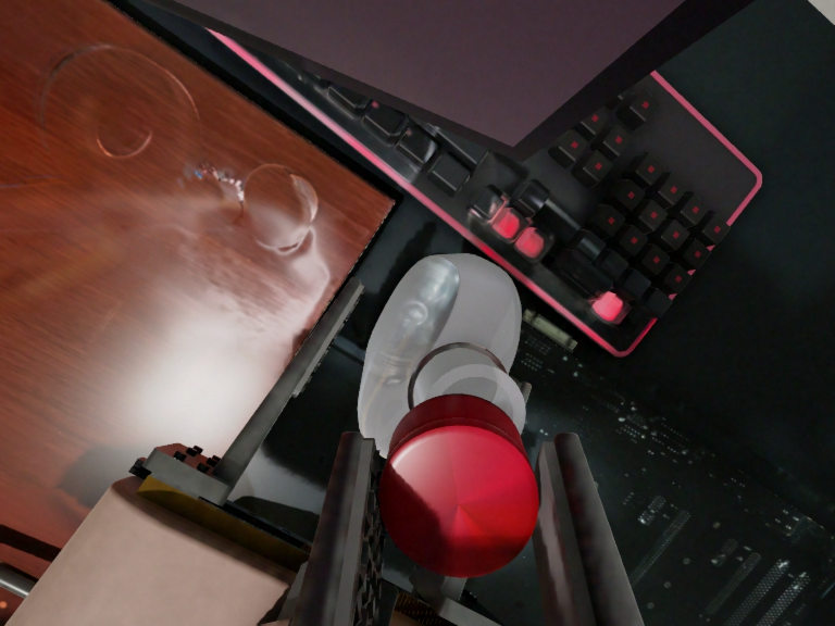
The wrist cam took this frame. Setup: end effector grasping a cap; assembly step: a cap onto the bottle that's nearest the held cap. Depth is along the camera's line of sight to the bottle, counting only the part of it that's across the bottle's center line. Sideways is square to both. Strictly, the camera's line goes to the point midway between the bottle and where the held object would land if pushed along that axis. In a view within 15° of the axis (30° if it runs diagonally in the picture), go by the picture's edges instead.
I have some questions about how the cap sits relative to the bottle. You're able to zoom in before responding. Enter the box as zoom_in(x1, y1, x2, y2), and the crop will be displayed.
zoom_in(290, 326, 590, 626)
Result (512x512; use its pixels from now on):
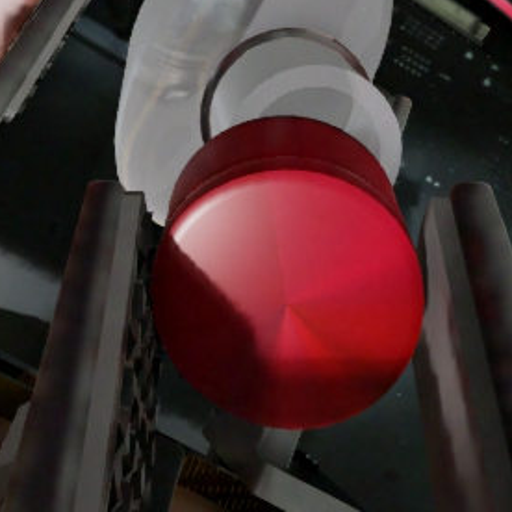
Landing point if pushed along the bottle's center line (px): [275, 209]
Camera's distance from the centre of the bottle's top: 10.5 cm
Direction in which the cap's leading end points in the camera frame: [0.07, -0.12, 0.99]
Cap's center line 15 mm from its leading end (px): [286, 290]
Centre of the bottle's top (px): [313, 153]

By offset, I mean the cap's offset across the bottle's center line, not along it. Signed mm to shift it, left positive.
-8.2 mm
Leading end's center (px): [283, 228]
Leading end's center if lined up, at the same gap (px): [324, 169]
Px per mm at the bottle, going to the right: 7.2

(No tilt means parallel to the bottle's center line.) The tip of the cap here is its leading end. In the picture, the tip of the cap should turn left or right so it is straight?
left

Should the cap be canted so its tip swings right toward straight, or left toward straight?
Left

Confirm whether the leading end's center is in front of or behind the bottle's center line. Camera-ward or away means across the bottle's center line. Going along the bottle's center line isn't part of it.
Behind

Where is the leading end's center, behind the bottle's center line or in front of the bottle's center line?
Behind
